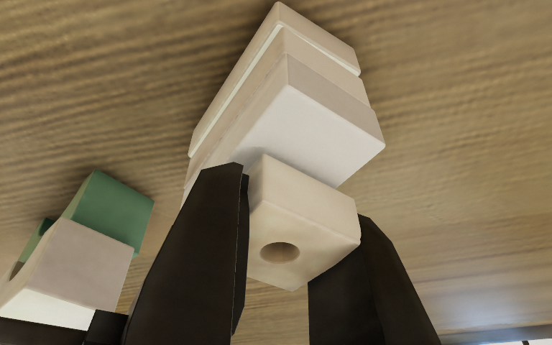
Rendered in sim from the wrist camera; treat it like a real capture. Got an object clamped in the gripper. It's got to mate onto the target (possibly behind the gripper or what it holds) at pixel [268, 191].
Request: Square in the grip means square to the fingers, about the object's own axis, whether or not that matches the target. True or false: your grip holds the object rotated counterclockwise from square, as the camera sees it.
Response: False
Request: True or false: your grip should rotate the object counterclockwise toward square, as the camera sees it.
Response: True
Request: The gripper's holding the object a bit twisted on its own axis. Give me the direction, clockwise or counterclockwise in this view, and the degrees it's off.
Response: Clockwise, 8°
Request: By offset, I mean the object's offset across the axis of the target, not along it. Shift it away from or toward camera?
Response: Toward
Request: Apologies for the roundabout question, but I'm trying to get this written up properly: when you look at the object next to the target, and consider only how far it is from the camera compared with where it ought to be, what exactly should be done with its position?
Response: Move it closer to the camera
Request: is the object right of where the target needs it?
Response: yes
